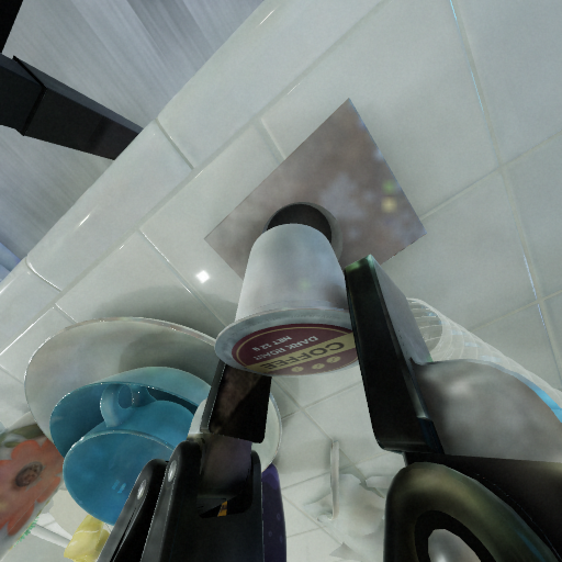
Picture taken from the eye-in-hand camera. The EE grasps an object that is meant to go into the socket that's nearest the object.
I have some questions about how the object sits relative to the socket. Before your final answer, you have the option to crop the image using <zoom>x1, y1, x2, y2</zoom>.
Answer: <zoom>130, 110, 400, 380</zoom>
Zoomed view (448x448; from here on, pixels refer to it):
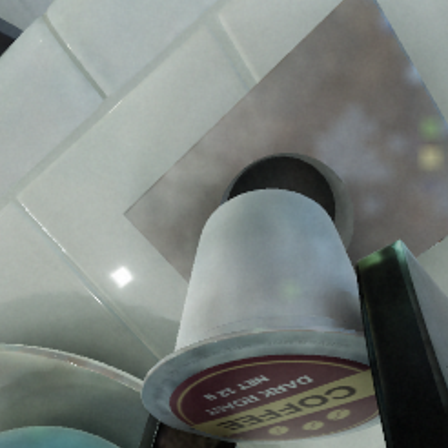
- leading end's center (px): (267, 244)
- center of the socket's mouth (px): (284, 226)
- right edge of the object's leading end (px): (333, 243)
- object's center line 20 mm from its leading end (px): (272, 300)
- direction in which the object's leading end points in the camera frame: [-0.02, -0.75, 0.66]
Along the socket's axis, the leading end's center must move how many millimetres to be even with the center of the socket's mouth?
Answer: Unclear when looking along the axis: probably 5 to 16 mm. A side view would settle it.
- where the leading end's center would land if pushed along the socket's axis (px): (267, 238)
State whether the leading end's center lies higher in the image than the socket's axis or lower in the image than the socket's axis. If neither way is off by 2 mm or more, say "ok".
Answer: lower
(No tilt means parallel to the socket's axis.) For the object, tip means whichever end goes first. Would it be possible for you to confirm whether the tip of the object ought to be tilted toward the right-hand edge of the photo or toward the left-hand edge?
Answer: It ought to be tilted toward the right-hand edge.
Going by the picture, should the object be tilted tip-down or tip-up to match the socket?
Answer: tip-down
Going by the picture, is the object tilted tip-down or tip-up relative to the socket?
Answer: tip-up
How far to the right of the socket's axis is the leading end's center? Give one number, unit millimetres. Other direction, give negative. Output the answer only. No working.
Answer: -5.3
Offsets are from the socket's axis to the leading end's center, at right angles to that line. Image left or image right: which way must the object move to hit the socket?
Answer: Image right
